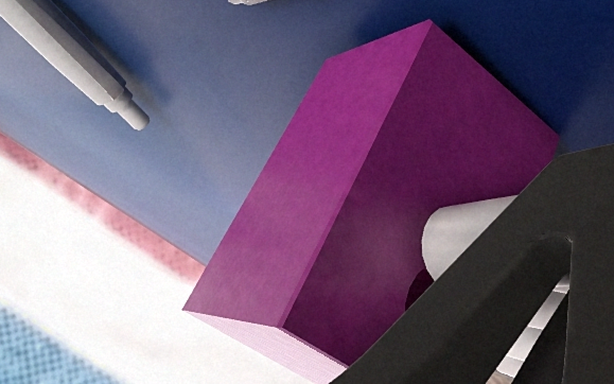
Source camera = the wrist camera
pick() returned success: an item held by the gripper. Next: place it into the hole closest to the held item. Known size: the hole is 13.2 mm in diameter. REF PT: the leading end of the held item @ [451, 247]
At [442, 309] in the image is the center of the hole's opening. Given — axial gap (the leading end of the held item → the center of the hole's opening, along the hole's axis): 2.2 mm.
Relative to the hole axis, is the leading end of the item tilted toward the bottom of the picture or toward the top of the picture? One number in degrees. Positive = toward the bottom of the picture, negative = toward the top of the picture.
4
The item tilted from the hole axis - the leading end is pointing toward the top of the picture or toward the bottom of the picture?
Down
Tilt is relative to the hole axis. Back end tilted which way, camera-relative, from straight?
Away from the camera.
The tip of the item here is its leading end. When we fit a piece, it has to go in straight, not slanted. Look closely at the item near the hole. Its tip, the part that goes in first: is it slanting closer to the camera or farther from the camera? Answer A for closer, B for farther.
A
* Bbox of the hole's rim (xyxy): [405, 260, 476, 359]
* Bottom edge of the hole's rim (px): [440, 360]
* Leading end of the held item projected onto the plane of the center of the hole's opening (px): [442, 247]
